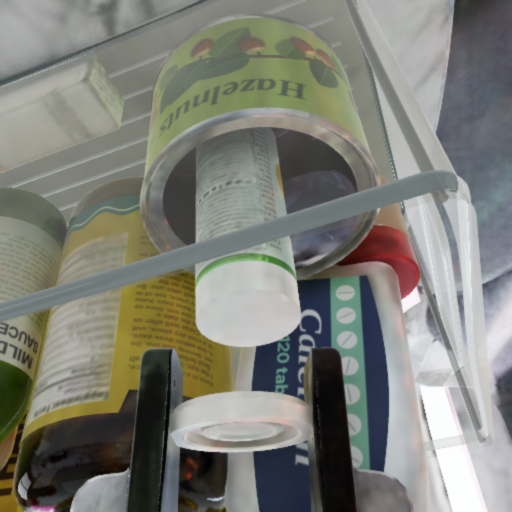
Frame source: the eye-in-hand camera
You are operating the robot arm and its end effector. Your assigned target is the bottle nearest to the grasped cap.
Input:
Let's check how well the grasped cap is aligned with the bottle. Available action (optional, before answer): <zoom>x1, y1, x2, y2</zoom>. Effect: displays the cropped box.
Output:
<zoom>80, 160, 360, 440</zoom>
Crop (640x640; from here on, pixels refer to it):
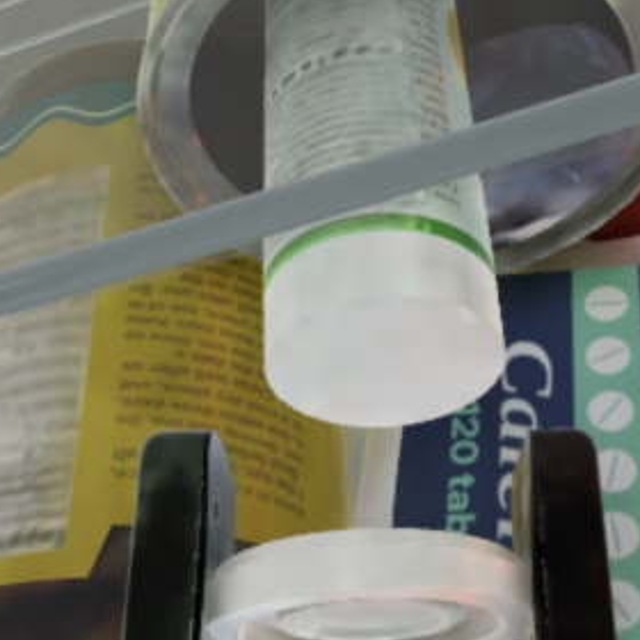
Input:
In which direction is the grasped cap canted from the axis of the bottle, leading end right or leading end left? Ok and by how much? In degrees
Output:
1 degree right
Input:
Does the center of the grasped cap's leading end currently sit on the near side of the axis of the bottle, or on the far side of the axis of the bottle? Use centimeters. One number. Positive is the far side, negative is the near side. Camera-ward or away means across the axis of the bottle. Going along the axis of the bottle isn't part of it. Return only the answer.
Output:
-0.51
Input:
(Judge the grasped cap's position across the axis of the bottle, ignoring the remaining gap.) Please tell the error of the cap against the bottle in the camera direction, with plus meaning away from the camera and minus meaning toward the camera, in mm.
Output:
-5.1 mm
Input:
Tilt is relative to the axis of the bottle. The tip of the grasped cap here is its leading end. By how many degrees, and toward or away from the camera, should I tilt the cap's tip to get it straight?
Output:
8 degrees, away from the camera.
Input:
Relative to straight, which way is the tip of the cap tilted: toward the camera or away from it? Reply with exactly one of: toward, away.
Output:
toward
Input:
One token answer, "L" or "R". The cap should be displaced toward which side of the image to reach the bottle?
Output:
R
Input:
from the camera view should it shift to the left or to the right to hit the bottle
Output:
to the right
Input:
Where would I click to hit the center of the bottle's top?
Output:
x=385, y=367
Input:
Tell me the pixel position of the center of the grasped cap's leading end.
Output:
x=369, y=574
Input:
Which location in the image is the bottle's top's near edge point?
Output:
x=382, y=295
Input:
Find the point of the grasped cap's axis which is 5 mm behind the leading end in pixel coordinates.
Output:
x=370, y=624
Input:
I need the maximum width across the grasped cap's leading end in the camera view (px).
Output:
310
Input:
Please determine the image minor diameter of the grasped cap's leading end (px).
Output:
86
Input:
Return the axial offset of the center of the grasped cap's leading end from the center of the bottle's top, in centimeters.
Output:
2.81
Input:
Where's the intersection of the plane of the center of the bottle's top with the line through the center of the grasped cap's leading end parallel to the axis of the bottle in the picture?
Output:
x=358, y=345
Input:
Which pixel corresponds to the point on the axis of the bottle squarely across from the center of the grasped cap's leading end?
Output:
x=400, y=592
